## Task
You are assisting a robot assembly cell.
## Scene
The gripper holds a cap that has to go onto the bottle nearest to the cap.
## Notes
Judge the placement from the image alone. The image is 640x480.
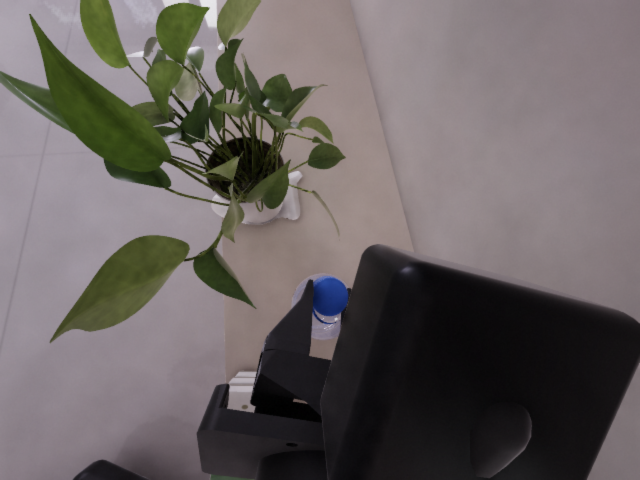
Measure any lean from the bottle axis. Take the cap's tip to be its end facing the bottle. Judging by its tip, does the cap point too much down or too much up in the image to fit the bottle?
up
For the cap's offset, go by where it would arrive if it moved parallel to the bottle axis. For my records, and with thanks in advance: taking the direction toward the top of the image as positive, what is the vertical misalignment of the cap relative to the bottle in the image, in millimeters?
+8.9 mm
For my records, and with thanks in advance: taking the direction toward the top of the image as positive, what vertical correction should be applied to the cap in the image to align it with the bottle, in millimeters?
-8.9 mm
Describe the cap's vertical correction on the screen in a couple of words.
Move it down
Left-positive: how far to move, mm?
-3.9 mm
